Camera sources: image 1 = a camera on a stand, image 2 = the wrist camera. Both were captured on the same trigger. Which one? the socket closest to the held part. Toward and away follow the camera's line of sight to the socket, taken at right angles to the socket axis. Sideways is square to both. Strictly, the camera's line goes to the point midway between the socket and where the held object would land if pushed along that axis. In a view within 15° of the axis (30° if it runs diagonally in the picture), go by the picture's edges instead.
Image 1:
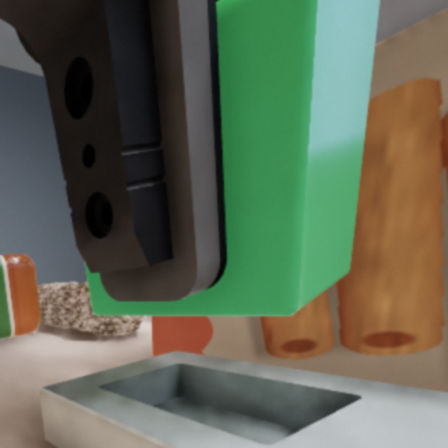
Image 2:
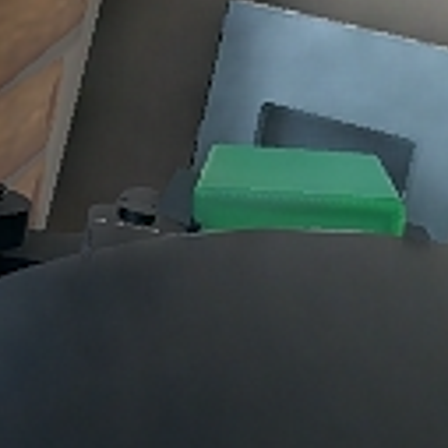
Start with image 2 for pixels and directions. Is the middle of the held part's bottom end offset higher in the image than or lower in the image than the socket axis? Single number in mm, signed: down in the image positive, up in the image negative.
2

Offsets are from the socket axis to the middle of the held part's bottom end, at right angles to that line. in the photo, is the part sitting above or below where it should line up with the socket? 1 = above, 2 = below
2

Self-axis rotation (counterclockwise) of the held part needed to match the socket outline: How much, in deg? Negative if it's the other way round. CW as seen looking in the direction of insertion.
-10.1

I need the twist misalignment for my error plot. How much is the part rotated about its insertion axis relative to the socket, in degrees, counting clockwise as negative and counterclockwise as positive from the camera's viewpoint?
10.1°

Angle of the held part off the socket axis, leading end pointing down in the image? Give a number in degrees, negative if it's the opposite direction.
-0.9

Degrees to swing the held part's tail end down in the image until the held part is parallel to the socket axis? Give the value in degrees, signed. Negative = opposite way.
-0.9

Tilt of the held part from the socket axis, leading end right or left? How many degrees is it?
7.3° left

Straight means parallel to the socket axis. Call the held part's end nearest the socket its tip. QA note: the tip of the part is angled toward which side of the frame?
Left

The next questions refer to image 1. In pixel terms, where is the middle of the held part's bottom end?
(206, 298)

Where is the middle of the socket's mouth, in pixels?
(210, 390)

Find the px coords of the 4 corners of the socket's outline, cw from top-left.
(96, 386), (179, 362), (364, 396), (270, 447)

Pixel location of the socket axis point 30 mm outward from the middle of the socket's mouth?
(216, 239)

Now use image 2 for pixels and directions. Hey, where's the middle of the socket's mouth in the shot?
(314, 225)

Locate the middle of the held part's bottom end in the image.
(289, 262)

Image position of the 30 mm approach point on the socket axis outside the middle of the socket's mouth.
(296, 263)

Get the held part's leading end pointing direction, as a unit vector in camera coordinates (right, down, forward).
[0.04, -0.03, 1.00]

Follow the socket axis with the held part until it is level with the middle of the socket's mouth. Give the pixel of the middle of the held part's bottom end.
(301, 237)

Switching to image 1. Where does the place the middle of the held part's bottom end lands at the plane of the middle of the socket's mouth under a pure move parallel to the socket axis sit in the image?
(203, 385)
